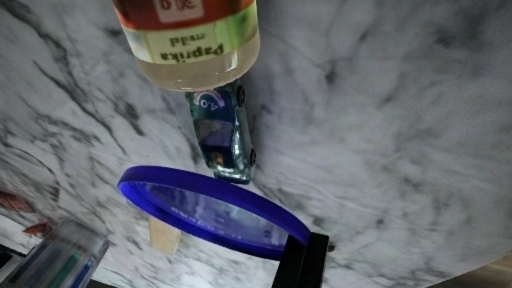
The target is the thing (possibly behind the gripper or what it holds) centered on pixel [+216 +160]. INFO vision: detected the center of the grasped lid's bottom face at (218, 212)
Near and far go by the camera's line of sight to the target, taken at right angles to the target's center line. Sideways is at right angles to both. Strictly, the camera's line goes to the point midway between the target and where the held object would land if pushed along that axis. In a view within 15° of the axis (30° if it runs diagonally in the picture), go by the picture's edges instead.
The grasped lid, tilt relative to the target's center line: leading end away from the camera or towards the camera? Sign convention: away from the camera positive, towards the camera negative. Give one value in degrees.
-14

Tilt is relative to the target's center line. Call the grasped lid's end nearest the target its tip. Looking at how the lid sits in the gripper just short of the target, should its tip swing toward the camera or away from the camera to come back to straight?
Its tip should swing 14° away from the camera.

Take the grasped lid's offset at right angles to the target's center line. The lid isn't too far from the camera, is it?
Yes, it is.

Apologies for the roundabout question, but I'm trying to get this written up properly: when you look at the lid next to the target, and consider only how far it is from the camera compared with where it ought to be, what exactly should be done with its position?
Move it closer to the camera
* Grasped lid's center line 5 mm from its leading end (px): (214, 222)
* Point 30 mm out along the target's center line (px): (190, 209)
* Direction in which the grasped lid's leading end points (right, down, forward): [0.30, -0.82, 0.49]
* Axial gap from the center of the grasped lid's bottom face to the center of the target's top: 24.6 mm
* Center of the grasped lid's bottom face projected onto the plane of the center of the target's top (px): (236, 172)
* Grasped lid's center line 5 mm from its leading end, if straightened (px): (214, 221)
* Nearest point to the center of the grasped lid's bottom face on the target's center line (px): (196, 199)
